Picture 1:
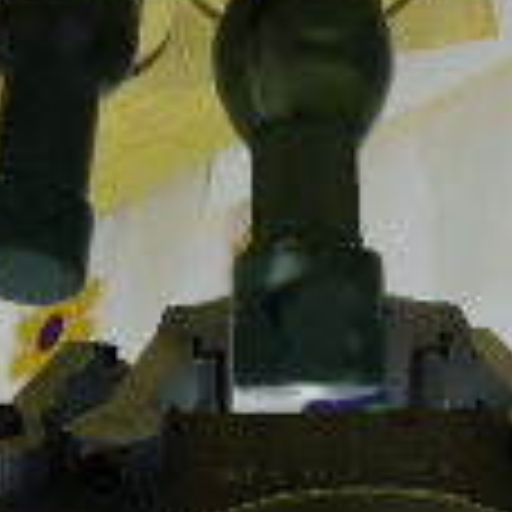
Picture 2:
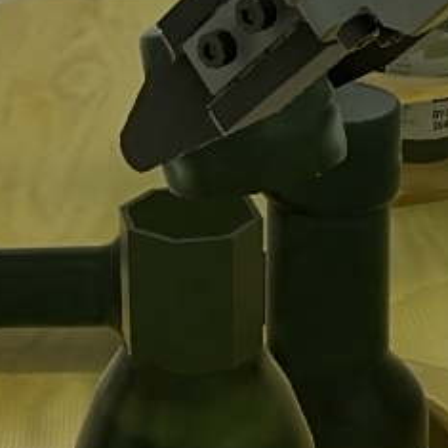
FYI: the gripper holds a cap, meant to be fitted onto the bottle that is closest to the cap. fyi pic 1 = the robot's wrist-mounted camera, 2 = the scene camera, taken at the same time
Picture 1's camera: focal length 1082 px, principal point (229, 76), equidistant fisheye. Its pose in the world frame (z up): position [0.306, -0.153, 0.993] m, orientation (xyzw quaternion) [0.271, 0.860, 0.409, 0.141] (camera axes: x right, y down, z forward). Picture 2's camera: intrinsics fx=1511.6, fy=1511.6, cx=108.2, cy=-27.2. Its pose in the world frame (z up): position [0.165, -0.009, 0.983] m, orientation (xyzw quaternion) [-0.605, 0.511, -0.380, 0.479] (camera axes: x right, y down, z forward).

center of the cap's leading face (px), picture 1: (307, 255)
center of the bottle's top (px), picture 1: (308, 247)
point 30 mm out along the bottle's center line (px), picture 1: (310, 369)
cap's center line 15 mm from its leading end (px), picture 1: (308, 326)
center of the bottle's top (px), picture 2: (189, 212)
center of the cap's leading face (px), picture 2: (258, 176)
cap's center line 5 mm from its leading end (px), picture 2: (252, 148)
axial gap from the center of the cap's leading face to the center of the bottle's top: 11 mm
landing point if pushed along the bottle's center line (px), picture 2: (259, 234)
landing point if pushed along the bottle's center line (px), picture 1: (306, 211)
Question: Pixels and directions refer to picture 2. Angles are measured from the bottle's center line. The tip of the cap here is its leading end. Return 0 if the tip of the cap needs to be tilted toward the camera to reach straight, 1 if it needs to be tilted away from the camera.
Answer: 1
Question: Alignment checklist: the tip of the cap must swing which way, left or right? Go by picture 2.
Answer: left
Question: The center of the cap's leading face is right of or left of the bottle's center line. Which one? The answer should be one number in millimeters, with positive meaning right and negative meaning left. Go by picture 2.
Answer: 12
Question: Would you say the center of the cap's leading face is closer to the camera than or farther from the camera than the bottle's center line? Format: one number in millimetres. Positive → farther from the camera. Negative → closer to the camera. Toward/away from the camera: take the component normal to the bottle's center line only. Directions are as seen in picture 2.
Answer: -9
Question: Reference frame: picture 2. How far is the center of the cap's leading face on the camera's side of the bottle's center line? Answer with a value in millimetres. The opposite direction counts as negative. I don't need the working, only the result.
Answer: 9
